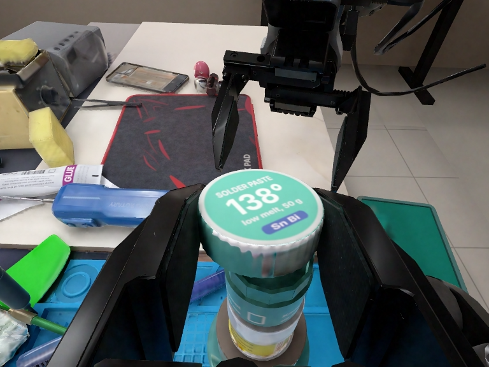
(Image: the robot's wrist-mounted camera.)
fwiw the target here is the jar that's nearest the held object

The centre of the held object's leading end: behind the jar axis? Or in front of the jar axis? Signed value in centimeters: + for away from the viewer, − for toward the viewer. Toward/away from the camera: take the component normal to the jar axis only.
-0.31

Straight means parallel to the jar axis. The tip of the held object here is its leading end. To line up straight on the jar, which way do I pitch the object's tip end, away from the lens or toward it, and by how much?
Away from the lens, 12°

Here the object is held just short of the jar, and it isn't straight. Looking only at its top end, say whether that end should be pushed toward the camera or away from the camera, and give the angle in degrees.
Toward the camera, 12°

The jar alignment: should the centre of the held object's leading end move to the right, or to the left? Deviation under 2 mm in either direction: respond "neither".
right

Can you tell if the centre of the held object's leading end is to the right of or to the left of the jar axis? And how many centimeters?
0.50 cm left
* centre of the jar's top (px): (270, 250)
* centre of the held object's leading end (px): (258, 230)
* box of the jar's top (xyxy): [226, 215, 314, 294]
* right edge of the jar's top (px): (315, 257)
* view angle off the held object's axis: 47°
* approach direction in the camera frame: [-0.02, 0.69, 0.72]
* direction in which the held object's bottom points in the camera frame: [-0.04, 0.83, 0.56]
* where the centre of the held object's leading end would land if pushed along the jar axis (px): (255, 256)
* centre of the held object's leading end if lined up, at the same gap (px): (274, 224)
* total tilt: 12°
